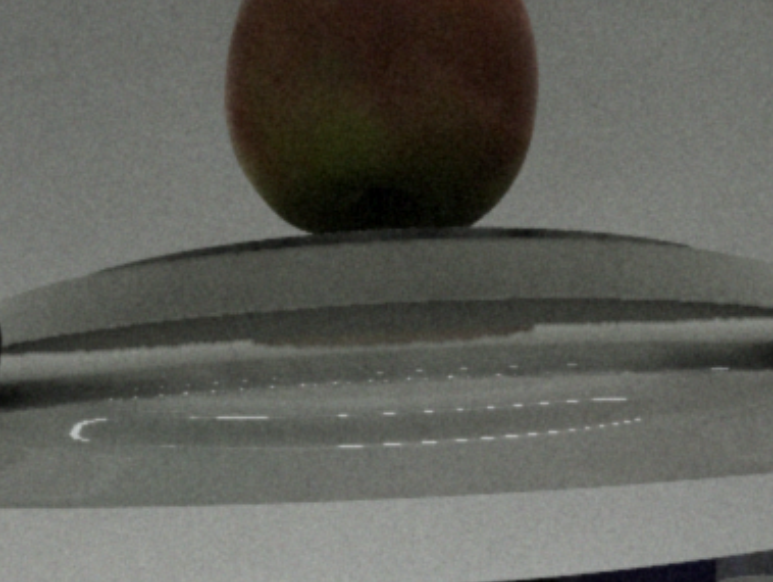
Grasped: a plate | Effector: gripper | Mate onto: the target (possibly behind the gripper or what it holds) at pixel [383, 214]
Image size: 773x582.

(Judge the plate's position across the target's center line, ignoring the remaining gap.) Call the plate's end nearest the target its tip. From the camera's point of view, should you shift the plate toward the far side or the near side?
The far side

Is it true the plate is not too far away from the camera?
Yes

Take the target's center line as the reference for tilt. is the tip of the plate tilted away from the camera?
no
